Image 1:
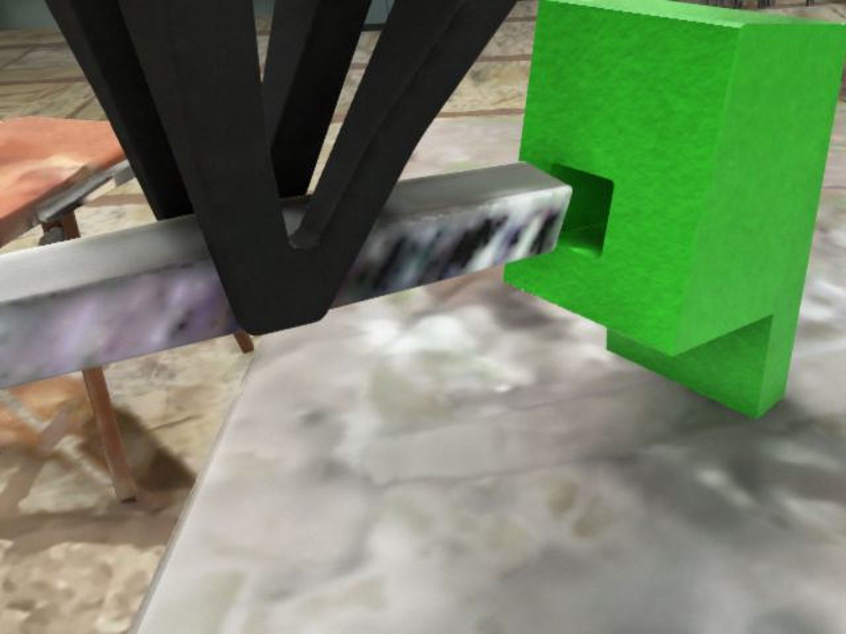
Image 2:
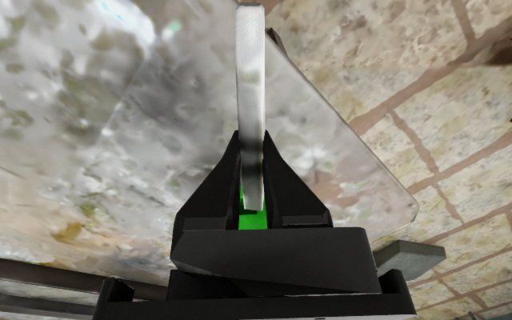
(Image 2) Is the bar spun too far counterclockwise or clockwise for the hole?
Clockwise
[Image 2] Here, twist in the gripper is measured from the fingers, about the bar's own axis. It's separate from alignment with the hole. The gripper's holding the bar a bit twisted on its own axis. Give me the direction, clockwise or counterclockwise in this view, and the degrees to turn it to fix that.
Counterclockwise, 8°
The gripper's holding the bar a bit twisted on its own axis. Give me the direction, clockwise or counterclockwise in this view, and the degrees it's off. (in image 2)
Clockwise, 8°
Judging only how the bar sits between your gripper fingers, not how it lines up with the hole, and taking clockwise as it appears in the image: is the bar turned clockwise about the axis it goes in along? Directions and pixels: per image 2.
Yes
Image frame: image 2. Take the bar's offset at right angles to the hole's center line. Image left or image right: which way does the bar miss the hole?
Image right
